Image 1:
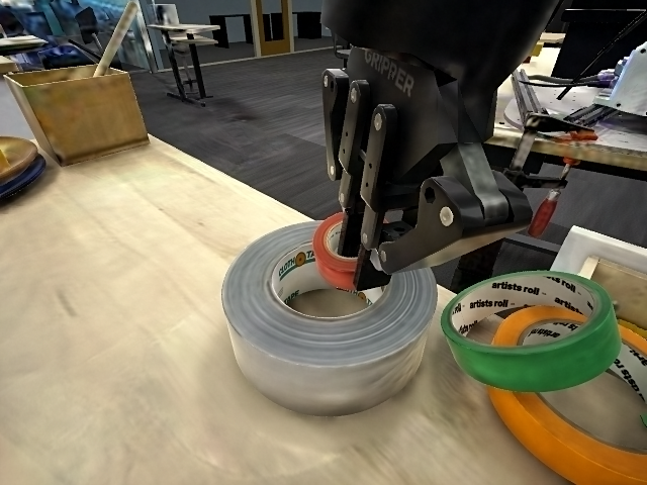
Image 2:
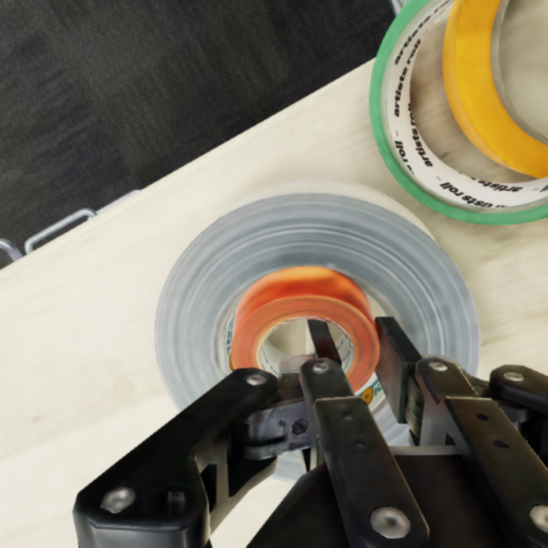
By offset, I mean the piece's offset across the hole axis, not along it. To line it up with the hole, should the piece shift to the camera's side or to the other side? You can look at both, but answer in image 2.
the other side
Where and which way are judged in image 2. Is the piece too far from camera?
No
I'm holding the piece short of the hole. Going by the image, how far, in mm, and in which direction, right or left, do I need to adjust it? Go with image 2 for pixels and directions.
4 mm, right
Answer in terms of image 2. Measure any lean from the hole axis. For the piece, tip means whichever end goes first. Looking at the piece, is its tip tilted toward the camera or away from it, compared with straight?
toward
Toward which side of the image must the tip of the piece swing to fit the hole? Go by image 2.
Right
